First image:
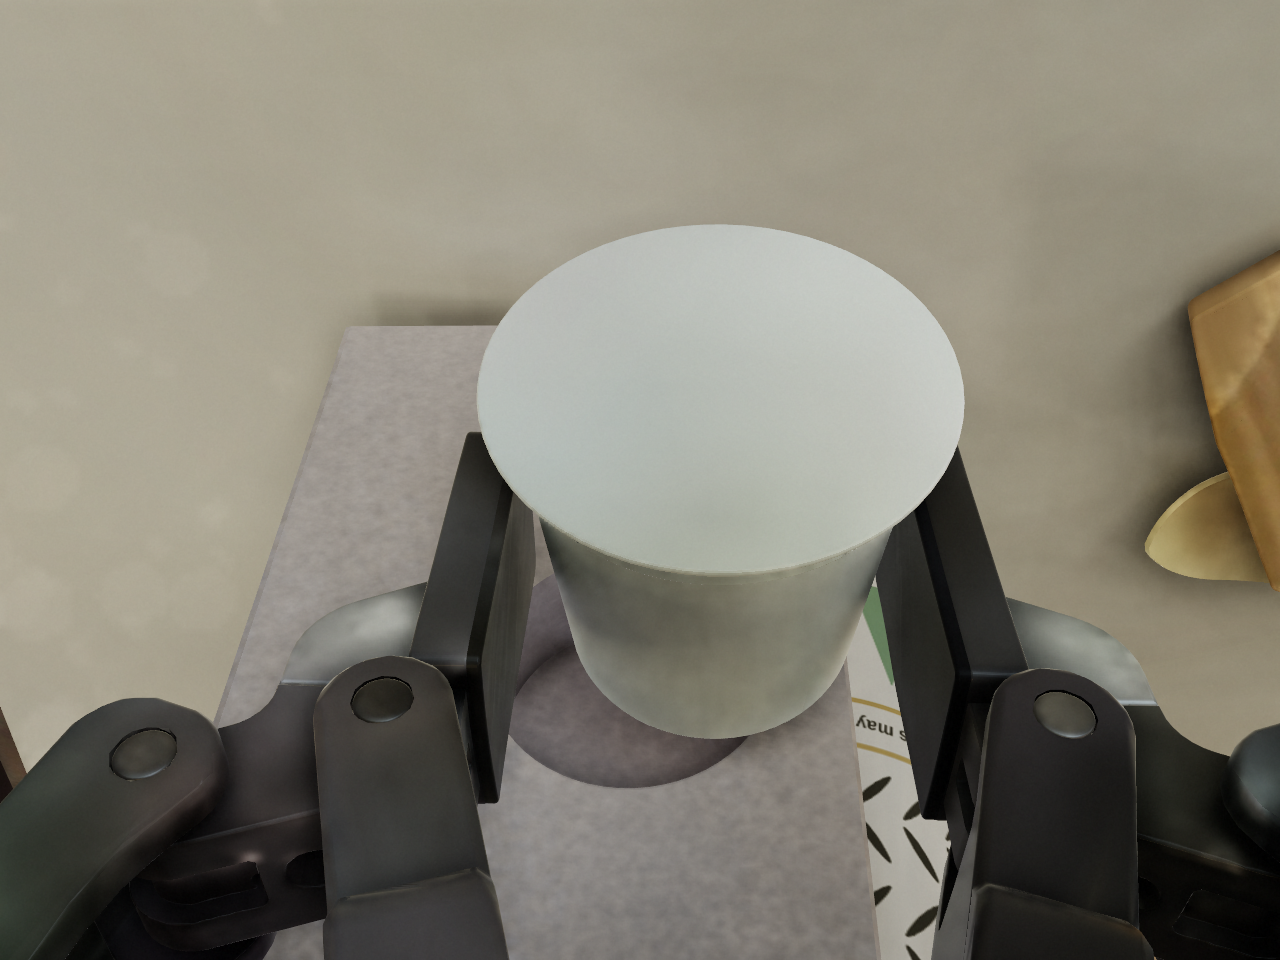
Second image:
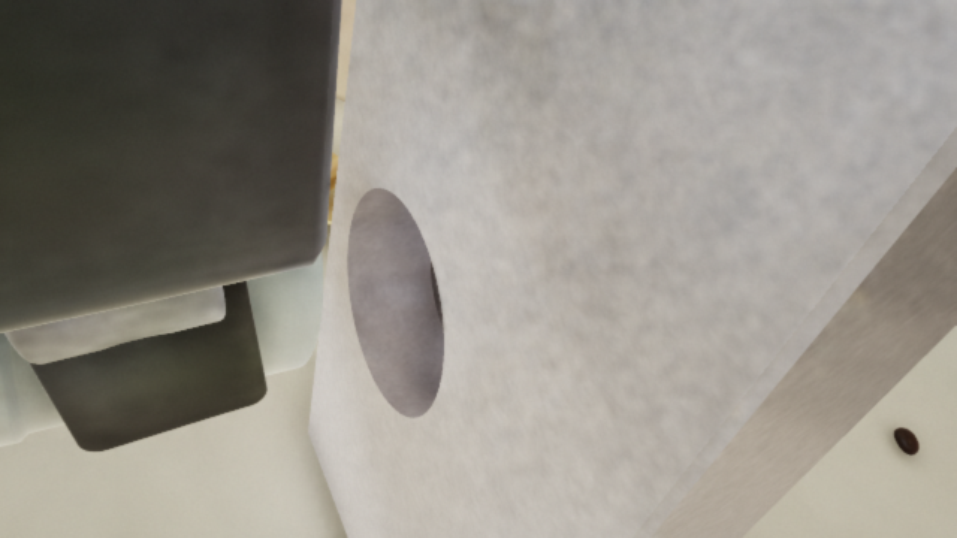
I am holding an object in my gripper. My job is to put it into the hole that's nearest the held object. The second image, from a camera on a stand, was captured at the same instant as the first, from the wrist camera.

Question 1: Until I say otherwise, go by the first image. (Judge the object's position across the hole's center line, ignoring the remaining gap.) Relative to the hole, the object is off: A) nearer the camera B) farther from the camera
A
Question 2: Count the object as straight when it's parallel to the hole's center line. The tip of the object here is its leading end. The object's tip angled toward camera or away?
away
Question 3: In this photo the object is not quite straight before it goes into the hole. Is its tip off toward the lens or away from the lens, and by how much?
Away from the lens, 5°
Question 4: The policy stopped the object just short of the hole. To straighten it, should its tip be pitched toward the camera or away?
Its tip should be pitched toward the camera.
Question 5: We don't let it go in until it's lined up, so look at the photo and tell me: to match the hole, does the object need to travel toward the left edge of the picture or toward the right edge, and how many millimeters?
Toward the left edge, 11 mm
